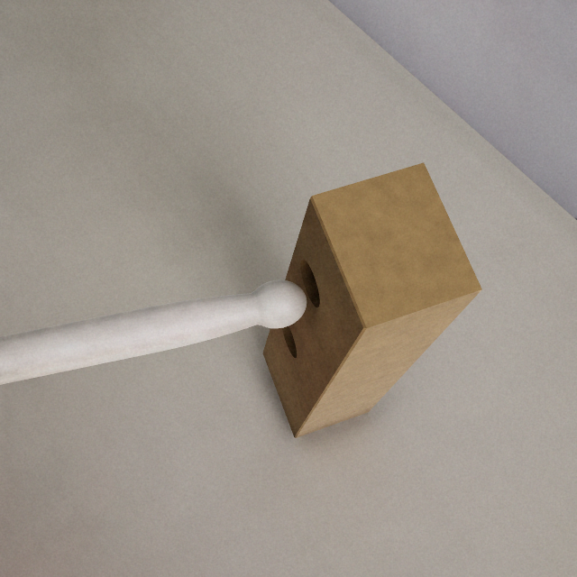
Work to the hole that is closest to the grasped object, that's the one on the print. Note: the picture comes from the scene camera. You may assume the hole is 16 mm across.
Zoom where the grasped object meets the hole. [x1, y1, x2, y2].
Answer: [140, 150, 370, 380]
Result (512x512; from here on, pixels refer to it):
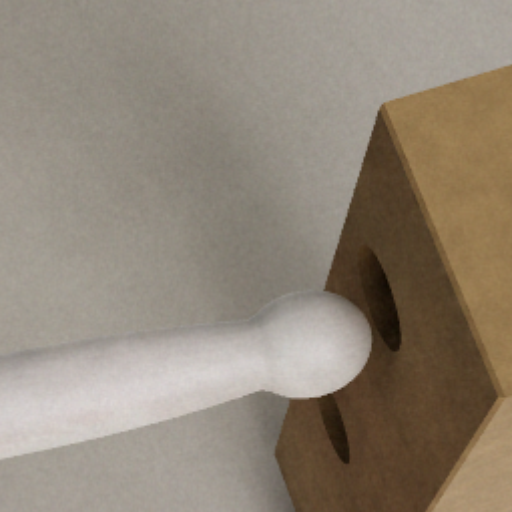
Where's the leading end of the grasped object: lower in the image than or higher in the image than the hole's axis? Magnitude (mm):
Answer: Lower, 4.1 mm
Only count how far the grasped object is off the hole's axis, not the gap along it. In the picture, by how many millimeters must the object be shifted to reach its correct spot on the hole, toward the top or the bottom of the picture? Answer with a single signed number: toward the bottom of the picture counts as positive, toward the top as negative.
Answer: -4.1 mm
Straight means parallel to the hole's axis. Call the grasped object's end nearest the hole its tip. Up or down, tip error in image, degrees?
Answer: Down 6°
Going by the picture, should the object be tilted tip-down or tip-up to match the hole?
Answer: tip-up
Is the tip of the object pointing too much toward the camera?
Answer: Yes
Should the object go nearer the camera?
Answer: Yes
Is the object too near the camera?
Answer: No
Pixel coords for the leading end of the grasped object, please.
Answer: (370, 331)
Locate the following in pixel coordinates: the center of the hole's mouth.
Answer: (379, 297)
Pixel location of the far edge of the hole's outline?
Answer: (366, 302)
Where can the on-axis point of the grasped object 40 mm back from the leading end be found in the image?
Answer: (92, 387)
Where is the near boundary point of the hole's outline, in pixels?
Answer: (392, 293)
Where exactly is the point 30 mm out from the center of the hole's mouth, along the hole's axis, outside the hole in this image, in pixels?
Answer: (176, 362)
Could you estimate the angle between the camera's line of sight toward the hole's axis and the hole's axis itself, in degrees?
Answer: 76 degrees
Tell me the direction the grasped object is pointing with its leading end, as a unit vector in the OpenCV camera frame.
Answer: [0.97, -0.19, 0.15]
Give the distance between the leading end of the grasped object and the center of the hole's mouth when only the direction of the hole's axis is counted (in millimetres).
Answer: 1.8 mm
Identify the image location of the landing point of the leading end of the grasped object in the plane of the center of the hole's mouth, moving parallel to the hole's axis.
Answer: (382, 327)
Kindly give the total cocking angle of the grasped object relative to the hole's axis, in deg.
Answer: 7 degrees
